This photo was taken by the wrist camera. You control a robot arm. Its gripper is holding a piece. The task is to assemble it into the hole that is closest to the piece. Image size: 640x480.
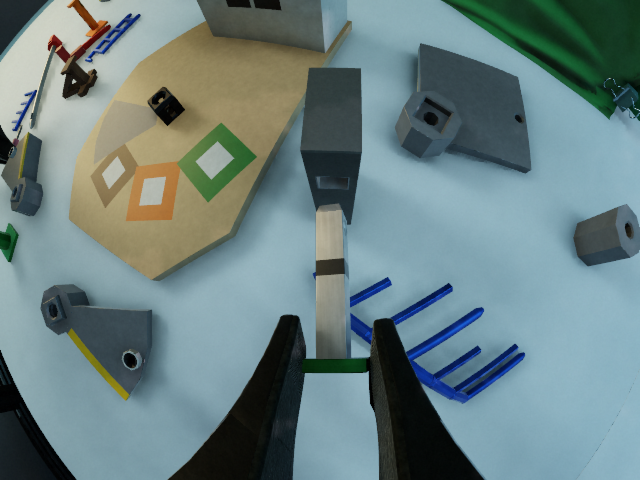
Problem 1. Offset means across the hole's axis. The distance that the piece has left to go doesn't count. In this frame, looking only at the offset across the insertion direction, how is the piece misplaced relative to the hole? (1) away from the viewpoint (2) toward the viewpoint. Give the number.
1

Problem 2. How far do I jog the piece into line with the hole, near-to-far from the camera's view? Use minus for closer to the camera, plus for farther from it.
-2 mm

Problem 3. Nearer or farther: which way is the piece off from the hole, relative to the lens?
Farther

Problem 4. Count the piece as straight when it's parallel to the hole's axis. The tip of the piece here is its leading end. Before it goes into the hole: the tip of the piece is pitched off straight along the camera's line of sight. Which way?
Away from the lens

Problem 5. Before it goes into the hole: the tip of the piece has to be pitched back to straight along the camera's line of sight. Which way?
Toward the lens

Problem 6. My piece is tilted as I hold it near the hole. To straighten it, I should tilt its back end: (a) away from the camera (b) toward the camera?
a

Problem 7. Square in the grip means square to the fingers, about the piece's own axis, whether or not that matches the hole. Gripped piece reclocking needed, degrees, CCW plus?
-9°

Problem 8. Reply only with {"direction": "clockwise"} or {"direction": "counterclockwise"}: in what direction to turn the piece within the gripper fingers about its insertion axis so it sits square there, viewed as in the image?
{"direction": "clockwise"}

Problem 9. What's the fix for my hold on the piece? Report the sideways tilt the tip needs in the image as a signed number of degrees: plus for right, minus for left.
4°

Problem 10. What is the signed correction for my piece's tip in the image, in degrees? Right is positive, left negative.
4°

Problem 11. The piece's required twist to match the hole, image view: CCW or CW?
CW

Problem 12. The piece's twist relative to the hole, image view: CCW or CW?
CCW
